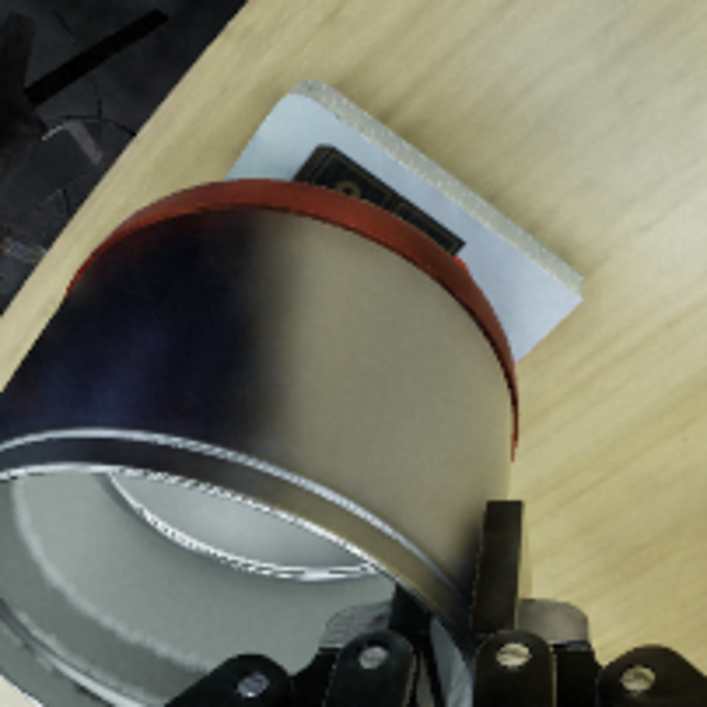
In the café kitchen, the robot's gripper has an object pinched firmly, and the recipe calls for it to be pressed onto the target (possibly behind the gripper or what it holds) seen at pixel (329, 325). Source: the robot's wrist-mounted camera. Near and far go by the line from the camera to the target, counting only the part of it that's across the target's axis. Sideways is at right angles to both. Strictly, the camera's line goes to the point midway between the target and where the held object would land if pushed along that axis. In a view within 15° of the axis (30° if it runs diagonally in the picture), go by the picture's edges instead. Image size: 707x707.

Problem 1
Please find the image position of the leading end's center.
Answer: (289, 372)
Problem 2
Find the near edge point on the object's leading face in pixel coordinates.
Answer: (368, 198)
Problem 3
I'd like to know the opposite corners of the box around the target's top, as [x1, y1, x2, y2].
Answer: [112, 80, 584, 513]
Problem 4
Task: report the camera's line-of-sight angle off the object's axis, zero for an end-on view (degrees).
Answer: 44.2°
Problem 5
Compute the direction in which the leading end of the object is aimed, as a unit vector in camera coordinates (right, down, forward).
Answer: [0.13, -0.68, 0.72]
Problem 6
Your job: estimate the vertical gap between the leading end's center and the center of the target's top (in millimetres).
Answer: 19.5 mm
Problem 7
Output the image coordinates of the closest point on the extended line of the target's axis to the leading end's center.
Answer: (311, 366)
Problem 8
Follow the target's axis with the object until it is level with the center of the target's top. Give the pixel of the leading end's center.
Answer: (308, 330)
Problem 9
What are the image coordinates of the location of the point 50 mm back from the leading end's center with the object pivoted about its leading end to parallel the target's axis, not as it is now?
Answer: (230, 506)
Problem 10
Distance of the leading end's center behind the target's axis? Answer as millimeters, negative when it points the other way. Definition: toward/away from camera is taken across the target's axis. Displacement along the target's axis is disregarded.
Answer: 4.4
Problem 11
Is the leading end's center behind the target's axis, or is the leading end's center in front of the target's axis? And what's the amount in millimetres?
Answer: behind, 4.4 mm
